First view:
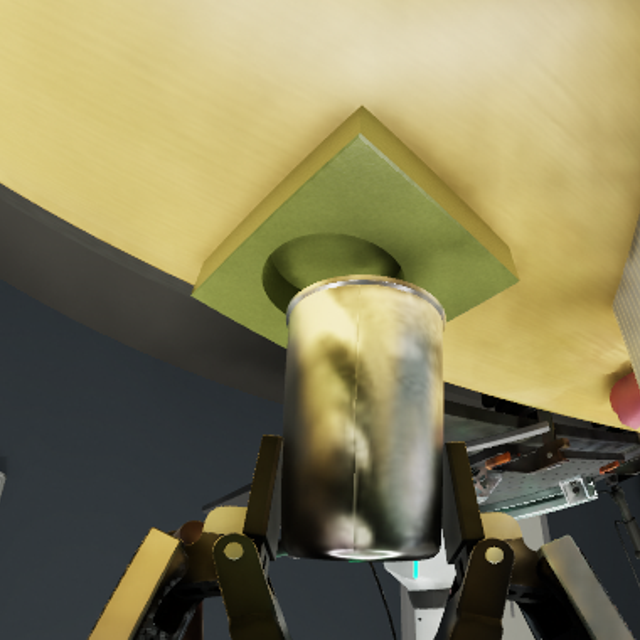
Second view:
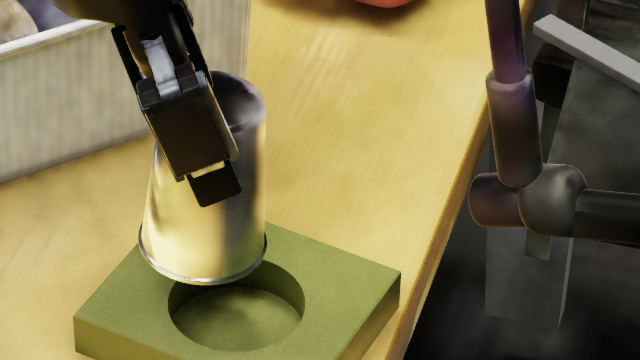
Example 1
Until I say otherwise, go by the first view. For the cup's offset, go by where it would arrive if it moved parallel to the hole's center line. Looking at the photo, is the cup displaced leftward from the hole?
No
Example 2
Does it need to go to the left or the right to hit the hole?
left
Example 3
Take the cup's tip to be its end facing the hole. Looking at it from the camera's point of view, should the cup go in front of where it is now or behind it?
behind
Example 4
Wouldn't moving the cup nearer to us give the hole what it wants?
No
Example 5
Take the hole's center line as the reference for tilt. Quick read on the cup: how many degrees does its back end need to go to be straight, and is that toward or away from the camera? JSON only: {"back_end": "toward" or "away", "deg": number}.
{"back_end": "toward", "deg": 4}
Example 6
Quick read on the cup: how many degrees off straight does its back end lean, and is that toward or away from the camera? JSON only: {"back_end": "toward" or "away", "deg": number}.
{"back_end": "away", "deg": 4}
